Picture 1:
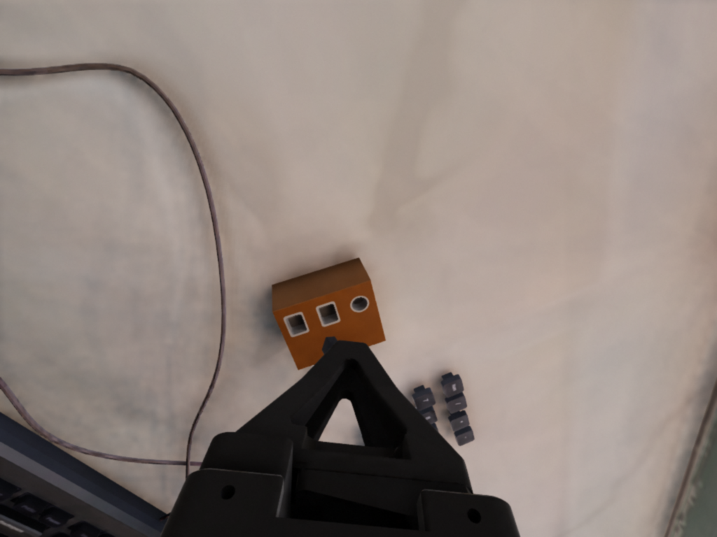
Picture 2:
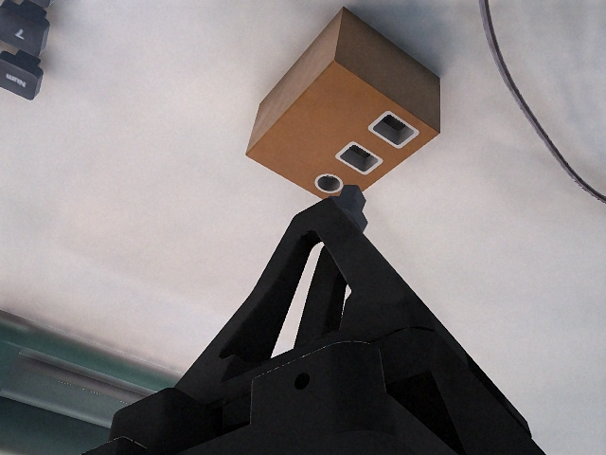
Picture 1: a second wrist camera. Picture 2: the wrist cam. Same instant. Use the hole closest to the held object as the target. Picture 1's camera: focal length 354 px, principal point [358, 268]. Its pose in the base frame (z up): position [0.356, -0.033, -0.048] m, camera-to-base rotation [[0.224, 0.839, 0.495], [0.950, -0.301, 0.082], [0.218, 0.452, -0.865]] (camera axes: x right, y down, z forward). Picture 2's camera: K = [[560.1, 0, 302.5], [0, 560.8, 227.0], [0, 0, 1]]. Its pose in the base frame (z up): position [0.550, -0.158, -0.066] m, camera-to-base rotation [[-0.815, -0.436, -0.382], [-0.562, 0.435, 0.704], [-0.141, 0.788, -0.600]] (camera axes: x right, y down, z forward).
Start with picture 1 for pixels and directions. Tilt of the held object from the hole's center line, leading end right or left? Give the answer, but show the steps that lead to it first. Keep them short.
Leading end at [328, 343]
10 mm back along its center line: [336, 357]
If it were straight, that would be at [331, 357]
The difference has a component of 4.9 px right
At about 2.12 px/mm, that's 4.9 / 2.12 = 2.3 mm
Its tail end leans asin(2.3 / 10) = 13° that way, so its leading end points left
Final answer: left
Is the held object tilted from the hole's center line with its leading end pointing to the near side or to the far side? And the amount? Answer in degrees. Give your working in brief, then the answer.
Leading end at [328, 343]
10 mm back along its center line: [336, 357]
If it were straight, that would be at [331, 357]
The difference has a component of 1.7 px to the far side
At about 1.6 px/mm, that's 1.7 / 1.6 = 1.1 mm
Its tail end leans asin(1.1 / 10) = 6° that way, so its leading end points to the near side
Final answer: 6 degrees to the near side
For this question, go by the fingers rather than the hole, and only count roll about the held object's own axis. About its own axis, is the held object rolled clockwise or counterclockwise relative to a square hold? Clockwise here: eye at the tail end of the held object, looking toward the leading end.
clockwise
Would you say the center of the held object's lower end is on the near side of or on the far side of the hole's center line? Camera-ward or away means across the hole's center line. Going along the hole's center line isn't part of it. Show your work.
Picture 1: leading end at [328, 343], hole at [328, 314]
Picture 2: leading end at [355, 193], hole at [359, 158]
Let g be the gap along the axis, d the offset away from picture 1's camera, and s the offset to the right in picture 1
s ≈ -3.5 mm
In picture 1 it looks 14.0 mm out along the axis: 0.58 g + 0.81 d + 0.01 s = 14.0
In picture 2 it looks 11.2 mm out along the axis: 0.71 g - 0.44 d + 0.54 s = 11.2
Solving: g = 20.2 mm, d = 2.9 mm
Final answer: far side
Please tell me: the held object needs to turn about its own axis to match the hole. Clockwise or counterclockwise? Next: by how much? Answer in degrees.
31 degrees counterclockwise
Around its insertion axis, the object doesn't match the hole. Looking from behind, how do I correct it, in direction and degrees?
Counter-clockwise by 31°
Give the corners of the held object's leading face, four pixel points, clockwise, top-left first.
[325, 337], [335, 336], [331, 350], [321, 350]
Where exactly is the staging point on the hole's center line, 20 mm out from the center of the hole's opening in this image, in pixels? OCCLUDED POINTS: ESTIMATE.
[334, 337]
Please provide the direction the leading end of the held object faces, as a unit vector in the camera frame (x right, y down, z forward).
[-0.45, -0.48, 0.76]
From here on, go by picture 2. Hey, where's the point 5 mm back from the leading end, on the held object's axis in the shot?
[350, 205]
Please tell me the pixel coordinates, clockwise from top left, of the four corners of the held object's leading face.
[342, 184], [357, 184], [367, 201], [352, 201]
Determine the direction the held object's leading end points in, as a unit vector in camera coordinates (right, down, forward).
[0.36, -0.80, 0.47]
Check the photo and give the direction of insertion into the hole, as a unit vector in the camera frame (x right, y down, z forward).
[0.14, -0.79, 0.60]
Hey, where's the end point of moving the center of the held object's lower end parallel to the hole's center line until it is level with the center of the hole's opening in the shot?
[359, 149]
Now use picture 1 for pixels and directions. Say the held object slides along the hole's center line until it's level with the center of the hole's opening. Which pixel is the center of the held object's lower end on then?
[323, 320]
